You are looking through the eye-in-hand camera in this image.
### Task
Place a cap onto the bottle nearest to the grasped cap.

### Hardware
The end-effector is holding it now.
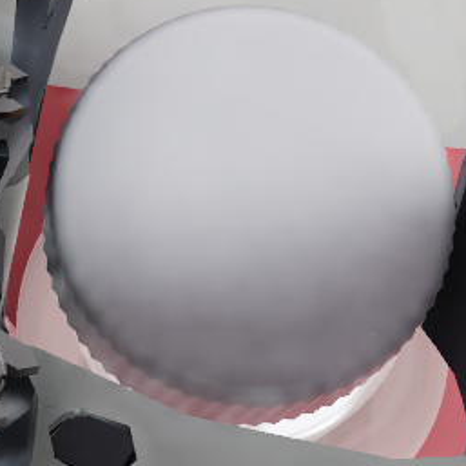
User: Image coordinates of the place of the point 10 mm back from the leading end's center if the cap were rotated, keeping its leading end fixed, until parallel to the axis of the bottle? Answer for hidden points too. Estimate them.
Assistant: (242, 203)

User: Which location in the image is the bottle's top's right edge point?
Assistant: (411, 267)

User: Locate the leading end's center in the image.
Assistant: (239, 223)

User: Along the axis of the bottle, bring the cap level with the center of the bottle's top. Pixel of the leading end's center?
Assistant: (235, 265)

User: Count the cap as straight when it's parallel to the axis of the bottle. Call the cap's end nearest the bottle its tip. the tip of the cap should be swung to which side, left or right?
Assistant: right

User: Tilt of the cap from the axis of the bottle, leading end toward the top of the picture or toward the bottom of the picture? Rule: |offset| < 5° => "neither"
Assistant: neither

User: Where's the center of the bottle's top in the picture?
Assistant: (241, 266)

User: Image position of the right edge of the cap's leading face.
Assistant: (432, 228)

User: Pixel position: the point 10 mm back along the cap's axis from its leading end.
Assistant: (252, 200)
